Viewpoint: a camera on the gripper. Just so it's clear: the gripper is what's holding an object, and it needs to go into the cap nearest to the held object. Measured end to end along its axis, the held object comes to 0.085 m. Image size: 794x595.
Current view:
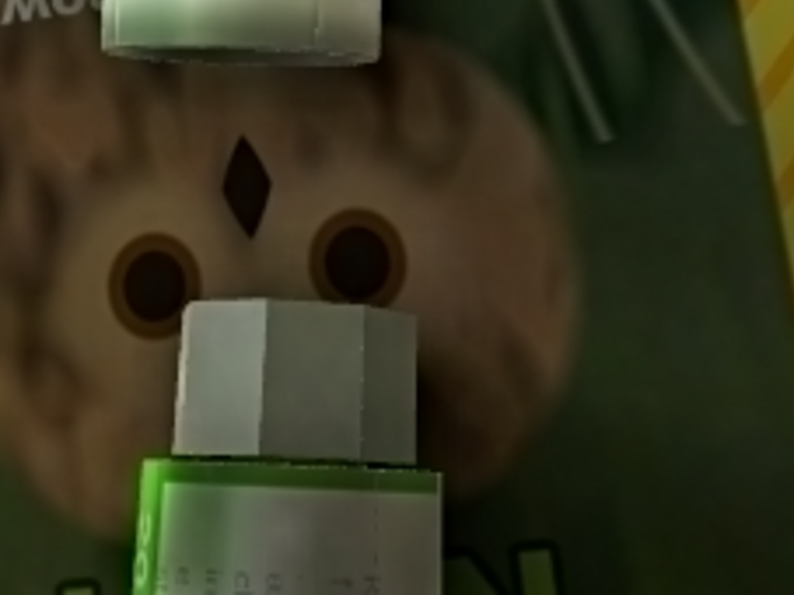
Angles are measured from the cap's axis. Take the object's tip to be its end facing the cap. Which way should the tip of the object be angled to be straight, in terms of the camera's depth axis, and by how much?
Toward the camera, 11°

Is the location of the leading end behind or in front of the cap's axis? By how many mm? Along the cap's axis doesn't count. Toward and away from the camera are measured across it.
Can't tell exactly from this view: probably between 18.0 mm in front and 5.0 mm behind. I'd look again from closer, or from another side.

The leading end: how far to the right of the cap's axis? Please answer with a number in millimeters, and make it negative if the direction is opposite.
6.8

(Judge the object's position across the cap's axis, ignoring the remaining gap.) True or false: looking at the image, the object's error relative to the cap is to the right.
True

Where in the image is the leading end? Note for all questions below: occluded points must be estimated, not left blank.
(298,311)

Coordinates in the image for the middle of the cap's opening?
(240,56)

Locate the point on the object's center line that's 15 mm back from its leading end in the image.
(291,478)

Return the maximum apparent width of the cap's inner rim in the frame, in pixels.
242 px

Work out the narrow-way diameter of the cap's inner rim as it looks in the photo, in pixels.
15 px

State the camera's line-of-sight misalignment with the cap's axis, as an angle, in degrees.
87°

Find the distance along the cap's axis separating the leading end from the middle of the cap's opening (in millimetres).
24.8 mm

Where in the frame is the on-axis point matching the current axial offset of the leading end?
(229,310)

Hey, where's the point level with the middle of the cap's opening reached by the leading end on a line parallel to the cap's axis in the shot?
(305,59)
